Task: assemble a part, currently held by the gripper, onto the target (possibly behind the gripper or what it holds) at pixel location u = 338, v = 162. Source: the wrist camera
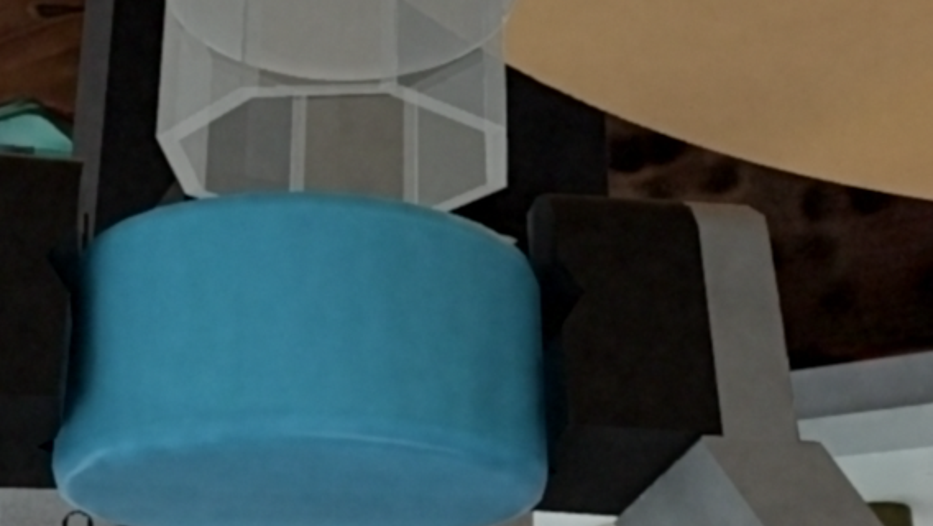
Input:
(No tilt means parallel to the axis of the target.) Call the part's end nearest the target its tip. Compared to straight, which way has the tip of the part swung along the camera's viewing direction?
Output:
Away from the camera
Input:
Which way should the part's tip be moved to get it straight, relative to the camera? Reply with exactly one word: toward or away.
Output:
toward
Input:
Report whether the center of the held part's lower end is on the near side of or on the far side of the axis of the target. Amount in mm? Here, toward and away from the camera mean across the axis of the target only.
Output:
Near side, 2.5 mm
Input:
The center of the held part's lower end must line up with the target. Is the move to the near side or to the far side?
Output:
Far side
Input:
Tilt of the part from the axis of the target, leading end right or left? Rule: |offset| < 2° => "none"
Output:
none
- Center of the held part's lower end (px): [306, 281]
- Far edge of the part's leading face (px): [306, 354]
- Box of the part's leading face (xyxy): [72, 182, 537, 354]
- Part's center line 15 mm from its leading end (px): [301, 503]
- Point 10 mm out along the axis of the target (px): [335, 296]
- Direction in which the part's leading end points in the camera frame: [0.00, -0.92, 0.39]
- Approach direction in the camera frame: [0.01, -0.93, 0.36]
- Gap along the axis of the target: 9.9 mm
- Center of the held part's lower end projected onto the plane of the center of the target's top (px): [310, 147]
